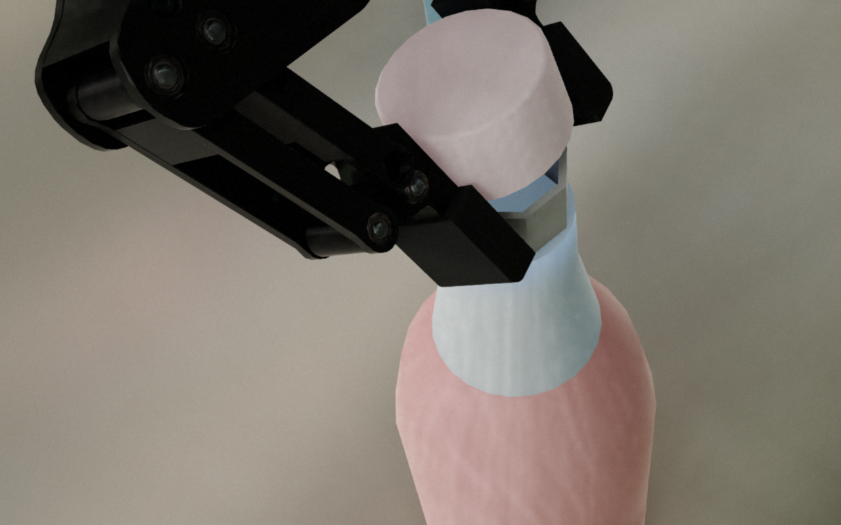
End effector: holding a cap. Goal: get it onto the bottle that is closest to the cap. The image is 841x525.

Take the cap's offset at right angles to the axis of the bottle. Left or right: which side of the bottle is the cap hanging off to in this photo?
left

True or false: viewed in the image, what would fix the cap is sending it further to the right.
True
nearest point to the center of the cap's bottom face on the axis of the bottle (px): (498, 139)

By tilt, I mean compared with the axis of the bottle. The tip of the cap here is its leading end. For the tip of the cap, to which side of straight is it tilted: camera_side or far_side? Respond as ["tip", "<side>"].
["tip", "camera_side"]

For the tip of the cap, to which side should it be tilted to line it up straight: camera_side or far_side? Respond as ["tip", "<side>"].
["tip", "far_side"]
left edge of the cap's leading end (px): (406, 157)
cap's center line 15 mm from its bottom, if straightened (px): (482, 77)
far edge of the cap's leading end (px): (485, 75)
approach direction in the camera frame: [0.11, 0.53, 0.84]
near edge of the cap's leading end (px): (492, 200)
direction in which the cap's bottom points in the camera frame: [0.34, 0.59, 0.73]
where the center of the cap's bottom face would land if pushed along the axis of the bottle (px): (491, 159)

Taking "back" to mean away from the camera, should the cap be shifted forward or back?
forward

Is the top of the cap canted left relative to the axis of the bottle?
yes

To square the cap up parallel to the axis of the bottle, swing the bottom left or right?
left
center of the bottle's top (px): (500, 164)
